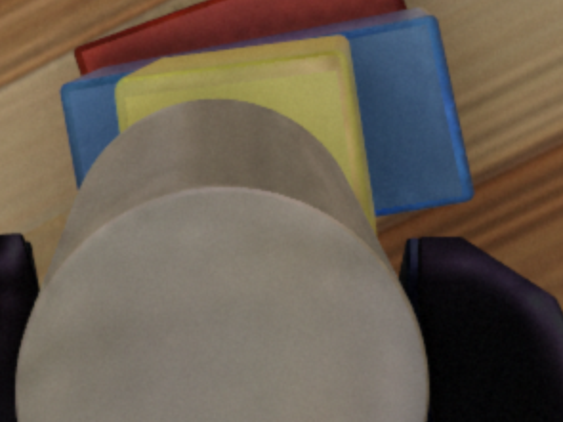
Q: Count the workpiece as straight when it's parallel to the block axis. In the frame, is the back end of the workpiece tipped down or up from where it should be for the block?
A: down
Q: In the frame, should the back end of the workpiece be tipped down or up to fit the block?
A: up
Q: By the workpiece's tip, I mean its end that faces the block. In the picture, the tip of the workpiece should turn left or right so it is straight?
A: right
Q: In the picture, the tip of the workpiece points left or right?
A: left
